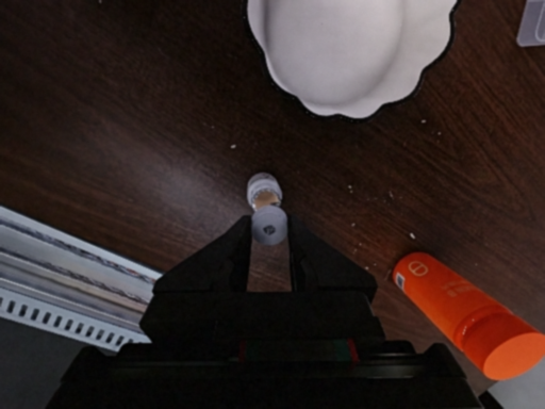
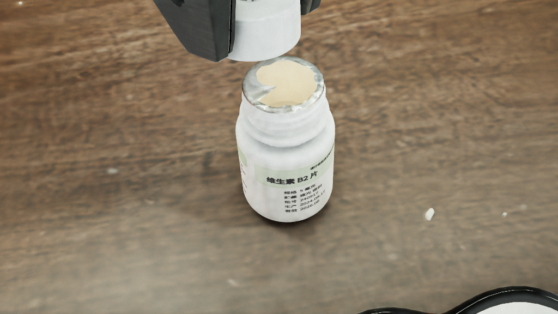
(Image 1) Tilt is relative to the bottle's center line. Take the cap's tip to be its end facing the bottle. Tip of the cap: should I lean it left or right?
Left.
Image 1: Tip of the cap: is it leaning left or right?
Right.
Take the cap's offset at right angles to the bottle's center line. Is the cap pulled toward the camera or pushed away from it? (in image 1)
pushed
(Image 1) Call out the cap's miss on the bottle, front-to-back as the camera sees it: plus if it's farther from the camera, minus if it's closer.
+10.0 mm
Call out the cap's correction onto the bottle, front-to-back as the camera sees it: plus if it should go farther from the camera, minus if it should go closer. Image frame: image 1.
-10.0 mm
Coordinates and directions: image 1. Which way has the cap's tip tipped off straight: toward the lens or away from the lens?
Toward the lens, by 3°.
